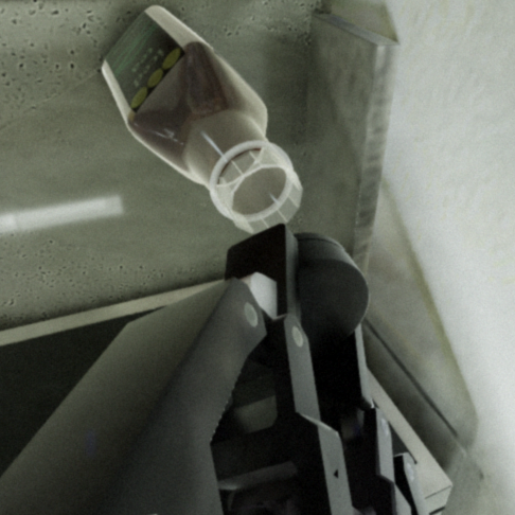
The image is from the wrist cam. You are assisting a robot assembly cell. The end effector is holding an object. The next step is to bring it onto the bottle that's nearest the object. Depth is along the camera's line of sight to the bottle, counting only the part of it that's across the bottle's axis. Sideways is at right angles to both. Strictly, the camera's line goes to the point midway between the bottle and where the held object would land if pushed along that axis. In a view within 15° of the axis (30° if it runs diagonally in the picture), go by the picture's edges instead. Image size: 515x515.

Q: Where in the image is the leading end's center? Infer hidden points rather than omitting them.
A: (295, 281)

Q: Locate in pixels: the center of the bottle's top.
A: (266, 200)

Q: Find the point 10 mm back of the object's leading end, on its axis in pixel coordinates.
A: (305, 298)

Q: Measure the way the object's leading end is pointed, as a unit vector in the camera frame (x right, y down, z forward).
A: [-0.34, -0.53, 0.78]

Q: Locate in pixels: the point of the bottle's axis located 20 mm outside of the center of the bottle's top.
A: (285, 224)

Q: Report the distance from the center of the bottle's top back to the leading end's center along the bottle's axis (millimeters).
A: 54.5

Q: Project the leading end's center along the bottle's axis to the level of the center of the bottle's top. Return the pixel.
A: (241, 204)

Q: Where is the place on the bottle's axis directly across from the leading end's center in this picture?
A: (325, 274)

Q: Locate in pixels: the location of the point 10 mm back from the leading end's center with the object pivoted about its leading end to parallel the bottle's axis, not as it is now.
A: (308, 299)

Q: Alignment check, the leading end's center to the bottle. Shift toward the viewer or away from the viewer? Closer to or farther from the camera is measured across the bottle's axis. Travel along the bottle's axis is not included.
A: away

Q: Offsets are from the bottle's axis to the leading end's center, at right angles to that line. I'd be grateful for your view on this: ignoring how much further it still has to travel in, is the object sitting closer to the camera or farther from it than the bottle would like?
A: closer

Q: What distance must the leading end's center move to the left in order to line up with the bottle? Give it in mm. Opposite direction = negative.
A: -9.5

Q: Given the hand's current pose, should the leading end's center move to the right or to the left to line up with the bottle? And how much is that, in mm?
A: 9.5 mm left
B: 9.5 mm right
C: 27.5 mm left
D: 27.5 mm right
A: B

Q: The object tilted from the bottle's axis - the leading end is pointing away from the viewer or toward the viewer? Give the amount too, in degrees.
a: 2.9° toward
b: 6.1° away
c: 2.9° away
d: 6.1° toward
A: b

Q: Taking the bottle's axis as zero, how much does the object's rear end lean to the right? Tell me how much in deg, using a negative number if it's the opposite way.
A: -3.6

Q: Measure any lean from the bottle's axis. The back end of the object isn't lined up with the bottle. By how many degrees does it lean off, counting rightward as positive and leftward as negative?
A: -3.6°

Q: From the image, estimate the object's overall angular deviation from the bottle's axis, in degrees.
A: 7.1
